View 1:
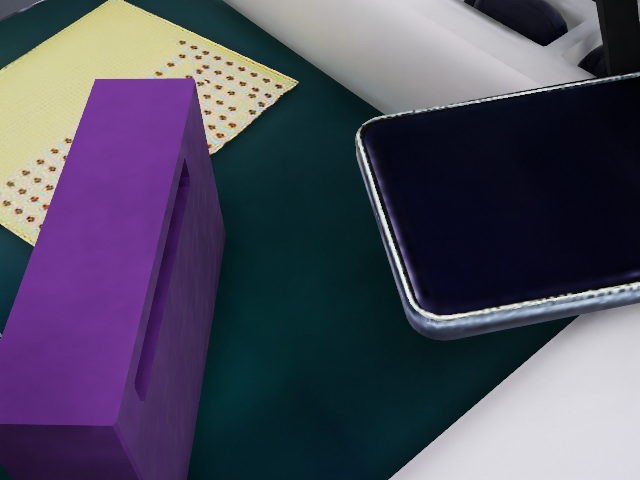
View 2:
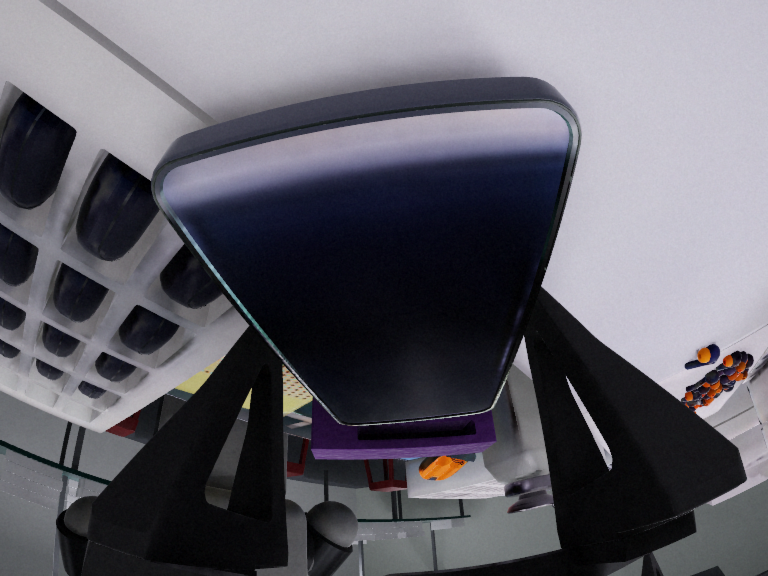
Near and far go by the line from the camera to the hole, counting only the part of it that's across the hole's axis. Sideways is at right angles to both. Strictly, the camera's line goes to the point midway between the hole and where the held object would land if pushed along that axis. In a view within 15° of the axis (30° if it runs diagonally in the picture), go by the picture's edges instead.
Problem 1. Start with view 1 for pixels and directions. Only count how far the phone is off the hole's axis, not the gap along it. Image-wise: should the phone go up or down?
Down
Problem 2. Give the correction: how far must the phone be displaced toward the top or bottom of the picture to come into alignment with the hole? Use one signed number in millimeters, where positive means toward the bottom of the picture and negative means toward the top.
+13.0 mm
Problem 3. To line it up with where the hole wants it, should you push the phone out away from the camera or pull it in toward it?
Pull in
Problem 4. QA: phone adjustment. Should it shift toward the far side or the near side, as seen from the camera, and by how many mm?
Near side, 2.0 mm
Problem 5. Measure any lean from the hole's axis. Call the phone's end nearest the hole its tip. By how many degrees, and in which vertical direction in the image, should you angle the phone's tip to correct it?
11° up
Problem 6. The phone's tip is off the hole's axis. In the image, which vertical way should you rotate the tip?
Up
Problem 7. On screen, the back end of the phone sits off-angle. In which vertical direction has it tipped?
Up
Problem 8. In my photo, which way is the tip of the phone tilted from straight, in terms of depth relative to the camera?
Toward the camera
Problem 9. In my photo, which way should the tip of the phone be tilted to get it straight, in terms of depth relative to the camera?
Away from the camera
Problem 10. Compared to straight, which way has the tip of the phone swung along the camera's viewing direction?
Toward the camera
